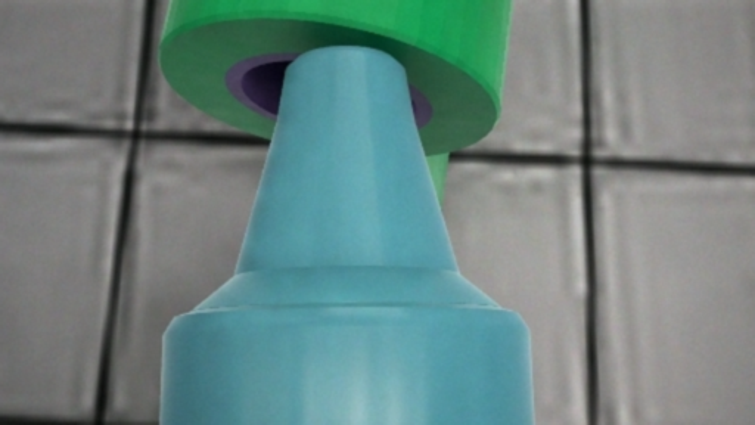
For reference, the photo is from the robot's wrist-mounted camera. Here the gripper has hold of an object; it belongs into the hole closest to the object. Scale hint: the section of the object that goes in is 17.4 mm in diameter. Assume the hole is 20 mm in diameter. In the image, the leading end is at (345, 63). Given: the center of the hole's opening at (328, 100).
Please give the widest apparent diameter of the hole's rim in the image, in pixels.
179 px

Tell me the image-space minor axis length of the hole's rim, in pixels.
66 px

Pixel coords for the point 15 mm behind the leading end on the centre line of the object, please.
(346, 215)

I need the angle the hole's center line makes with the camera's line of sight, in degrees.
69°

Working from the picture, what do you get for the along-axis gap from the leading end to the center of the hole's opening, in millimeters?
1.4 mm

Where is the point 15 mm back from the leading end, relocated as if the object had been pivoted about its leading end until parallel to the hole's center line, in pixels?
(320, 210)

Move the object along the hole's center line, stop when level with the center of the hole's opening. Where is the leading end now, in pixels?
(347, 50)

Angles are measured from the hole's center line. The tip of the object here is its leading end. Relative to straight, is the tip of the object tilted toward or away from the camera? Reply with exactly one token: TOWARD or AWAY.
TOWARD

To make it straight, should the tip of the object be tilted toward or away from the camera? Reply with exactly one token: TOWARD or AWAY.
AWAY

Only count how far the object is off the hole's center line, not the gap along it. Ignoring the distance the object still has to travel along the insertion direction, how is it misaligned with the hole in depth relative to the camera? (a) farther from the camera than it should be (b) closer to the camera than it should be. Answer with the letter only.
b

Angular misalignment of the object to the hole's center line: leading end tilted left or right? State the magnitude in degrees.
left, 10°

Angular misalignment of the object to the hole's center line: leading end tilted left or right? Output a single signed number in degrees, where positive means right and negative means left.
-10
